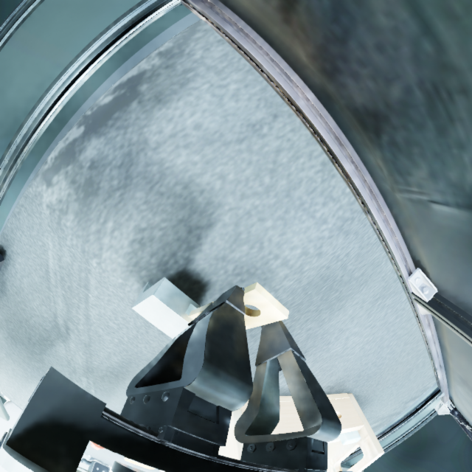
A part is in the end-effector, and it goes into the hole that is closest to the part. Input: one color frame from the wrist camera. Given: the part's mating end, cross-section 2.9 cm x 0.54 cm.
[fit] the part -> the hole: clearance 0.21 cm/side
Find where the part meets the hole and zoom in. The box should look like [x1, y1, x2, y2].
[160, 240, 330, 410]
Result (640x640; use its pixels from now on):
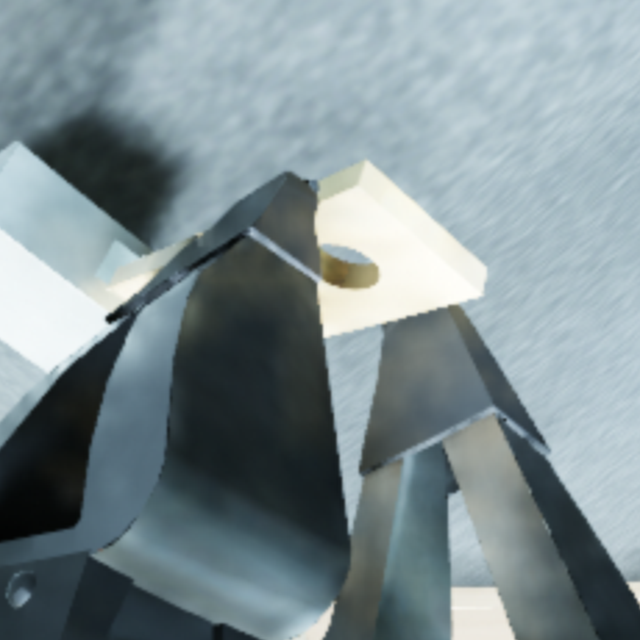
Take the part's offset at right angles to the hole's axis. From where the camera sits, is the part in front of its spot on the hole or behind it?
in front
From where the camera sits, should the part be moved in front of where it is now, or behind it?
behind
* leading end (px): [164, 316]
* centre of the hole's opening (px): [166, 303]
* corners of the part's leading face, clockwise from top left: [116, 267], [220, 341], [211, 362], [106, 288]
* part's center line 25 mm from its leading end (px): [239, 293]
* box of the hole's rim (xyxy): [95, 238, 233, 364]
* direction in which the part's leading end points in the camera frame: [-0.65, 0.43, 0.63]
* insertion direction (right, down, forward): [-0.64, 0.43, 0.63]
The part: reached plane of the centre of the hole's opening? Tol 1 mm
yes
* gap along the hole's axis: 0.03 cm
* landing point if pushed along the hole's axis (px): [163, 316]
